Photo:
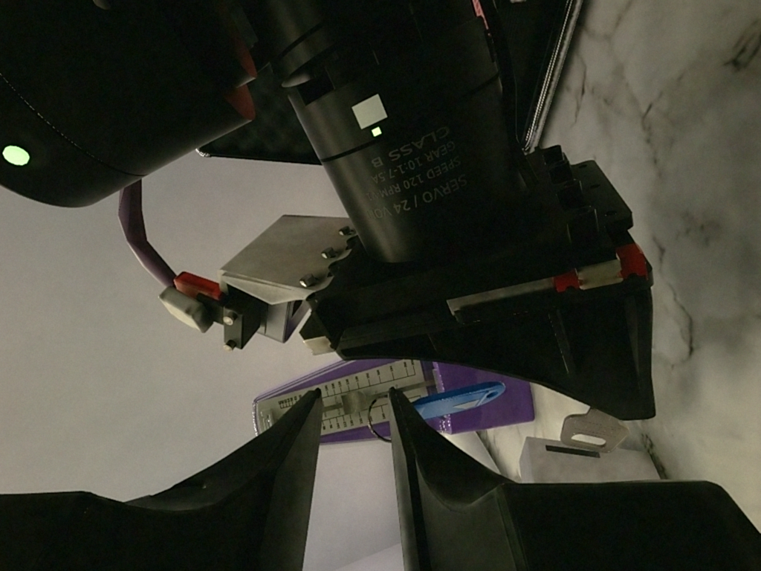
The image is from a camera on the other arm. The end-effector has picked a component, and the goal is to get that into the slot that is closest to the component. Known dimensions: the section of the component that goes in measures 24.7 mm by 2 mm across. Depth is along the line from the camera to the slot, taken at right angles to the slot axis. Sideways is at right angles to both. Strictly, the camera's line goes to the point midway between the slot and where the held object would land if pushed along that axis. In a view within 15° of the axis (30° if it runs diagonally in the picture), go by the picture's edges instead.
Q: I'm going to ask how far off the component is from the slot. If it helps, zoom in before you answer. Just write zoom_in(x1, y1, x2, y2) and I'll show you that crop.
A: zoom_in(480, 370, 640, 530)
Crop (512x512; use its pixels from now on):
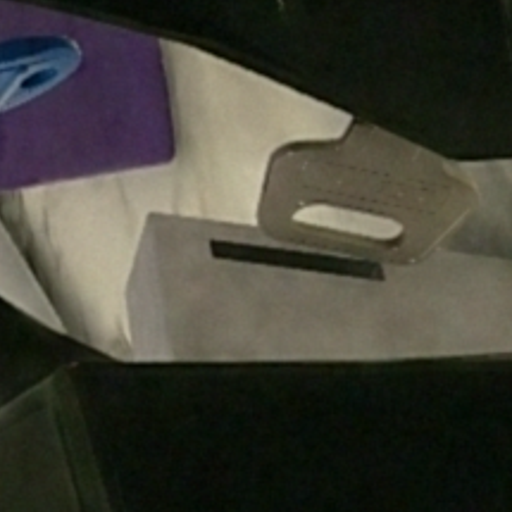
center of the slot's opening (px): (295, 259)
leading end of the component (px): (332, 247)
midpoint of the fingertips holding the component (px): (408, 119)
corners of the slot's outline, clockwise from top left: (207, 238), (380, 261), (386, 282), (211, 257)
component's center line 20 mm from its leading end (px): (384, 160)
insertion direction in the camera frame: [0.03, 0.84, 0.55]
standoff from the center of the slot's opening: 22.6 mm
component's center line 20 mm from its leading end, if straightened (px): (372, 157)

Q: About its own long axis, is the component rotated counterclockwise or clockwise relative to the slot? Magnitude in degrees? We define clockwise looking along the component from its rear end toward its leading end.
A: clockwise, 3°

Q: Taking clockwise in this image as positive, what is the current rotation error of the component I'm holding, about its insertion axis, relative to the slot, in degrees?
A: +3°

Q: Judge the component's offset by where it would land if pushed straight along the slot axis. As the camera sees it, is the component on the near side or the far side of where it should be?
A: the near side

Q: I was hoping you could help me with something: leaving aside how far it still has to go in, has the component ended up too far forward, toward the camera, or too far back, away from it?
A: forward
